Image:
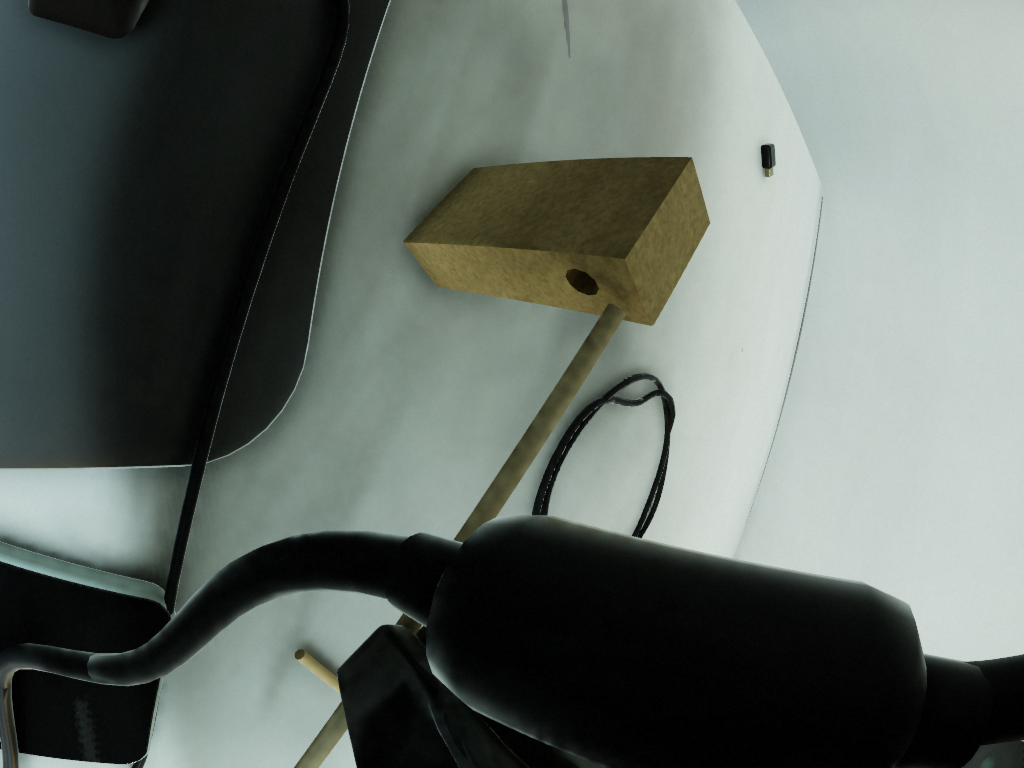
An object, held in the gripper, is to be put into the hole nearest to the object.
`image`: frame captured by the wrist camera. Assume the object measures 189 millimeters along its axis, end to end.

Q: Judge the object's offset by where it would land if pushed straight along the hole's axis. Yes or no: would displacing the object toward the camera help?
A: No

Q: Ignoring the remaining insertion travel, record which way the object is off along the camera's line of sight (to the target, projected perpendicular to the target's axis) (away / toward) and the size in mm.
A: Toward, 4.5 mm

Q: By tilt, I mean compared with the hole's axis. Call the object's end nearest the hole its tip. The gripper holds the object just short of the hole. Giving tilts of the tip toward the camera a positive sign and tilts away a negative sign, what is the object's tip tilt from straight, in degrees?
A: +15.3°
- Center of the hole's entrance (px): [581, 282]
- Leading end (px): [616, 309]
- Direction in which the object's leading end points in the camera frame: [0.55, -0.84, 0.04]
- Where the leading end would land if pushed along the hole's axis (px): [624, 297]
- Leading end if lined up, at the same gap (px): [573, 293]
